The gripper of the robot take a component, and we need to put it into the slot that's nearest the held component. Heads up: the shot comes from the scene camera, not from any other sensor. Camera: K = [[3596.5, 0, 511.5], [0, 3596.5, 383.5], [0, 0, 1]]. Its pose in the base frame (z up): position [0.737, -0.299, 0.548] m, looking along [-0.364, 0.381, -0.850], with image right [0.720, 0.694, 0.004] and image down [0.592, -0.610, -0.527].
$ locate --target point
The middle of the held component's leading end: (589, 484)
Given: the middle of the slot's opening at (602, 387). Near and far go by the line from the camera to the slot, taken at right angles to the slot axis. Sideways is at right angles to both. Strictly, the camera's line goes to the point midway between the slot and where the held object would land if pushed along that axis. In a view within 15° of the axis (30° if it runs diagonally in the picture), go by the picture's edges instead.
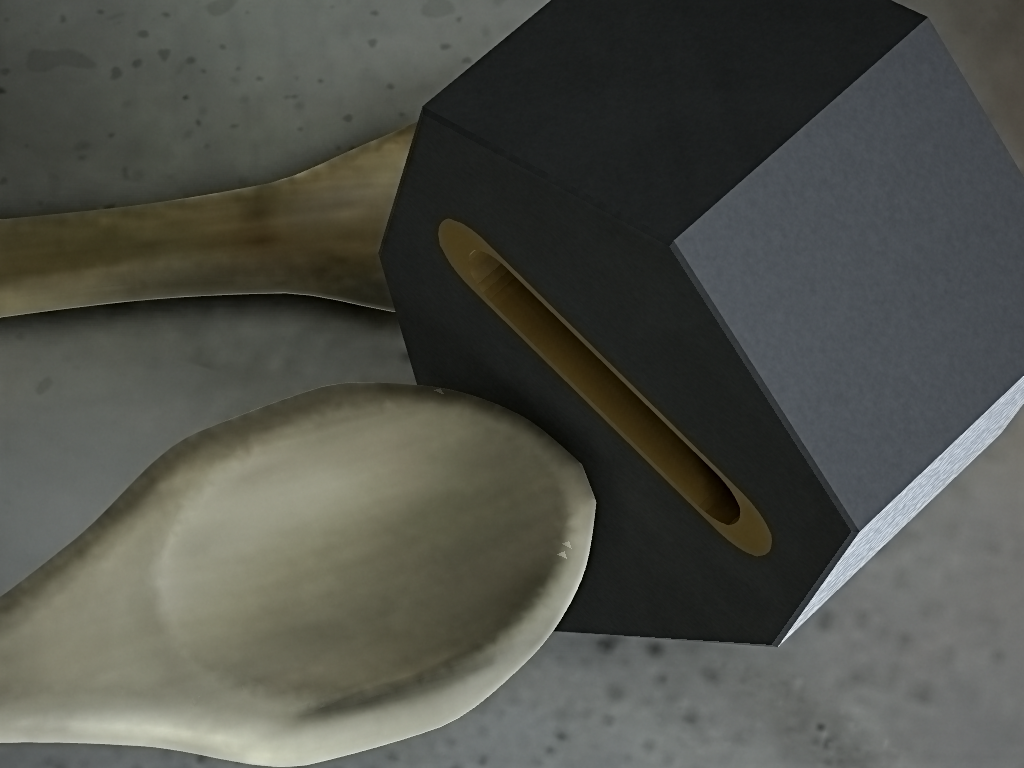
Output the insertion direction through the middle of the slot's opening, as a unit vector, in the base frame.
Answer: [0.00, 1.00, 0.00]
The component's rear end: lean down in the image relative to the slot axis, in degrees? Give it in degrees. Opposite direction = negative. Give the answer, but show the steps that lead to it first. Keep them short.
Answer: Leading end at (589, 484)
50 mm back along its center line: (272, 589)
If it were straight, that would be at (351, 699)
The difference has a component of 134.9 px up in the image
At about 6.85 px/mm, that's 134.9 / 6.85 = 19.7 mm
Its rear end leans asin(19.7 / 50) = 23° that way, so its leading end points down in the image
Answer: -23
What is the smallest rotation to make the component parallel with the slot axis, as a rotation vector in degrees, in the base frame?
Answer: [-2, 0, 26]
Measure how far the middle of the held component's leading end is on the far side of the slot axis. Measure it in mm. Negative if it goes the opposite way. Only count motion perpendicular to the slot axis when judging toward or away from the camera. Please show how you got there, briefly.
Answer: Leading end at (589, 484), slot at (602, 387)
Gap along the axis ≈ 3.1 mm
Pushed straight in, it lands at (603, 471)
Its miss has a component of 55.7 px away from the camera
Scale that way ≈ 2.65 px/mm
Offset = 55.7 / 2.65 = 21.0 mm
Answer: 21.0
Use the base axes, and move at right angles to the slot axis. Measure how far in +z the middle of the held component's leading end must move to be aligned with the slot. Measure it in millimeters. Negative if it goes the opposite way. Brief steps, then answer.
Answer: Move down in the image ≈ -9.4 mm, along [0.93, 0.00, -0.37]
Move away from the camera ≈ -21.0 mm, along [-0.37, 0.00, -0.93]
z: -9.4 × -0.37 + -21.0 × -0.93 = 23.0 mm
Answer: 23.0
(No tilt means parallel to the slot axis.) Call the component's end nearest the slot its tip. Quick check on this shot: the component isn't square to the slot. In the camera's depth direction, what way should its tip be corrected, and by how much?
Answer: Away from the camera, 12°
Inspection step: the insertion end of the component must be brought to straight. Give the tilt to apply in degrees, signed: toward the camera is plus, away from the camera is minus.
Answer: -12°
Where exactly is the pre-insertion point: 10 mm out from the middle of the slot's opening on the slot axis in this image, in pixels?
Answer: (554, 429)
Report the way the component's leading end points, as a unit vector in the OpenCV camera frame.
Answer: [0.94, -0.31, 0.16]
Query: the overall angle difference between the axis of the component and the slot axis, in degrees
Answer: 26 degrees
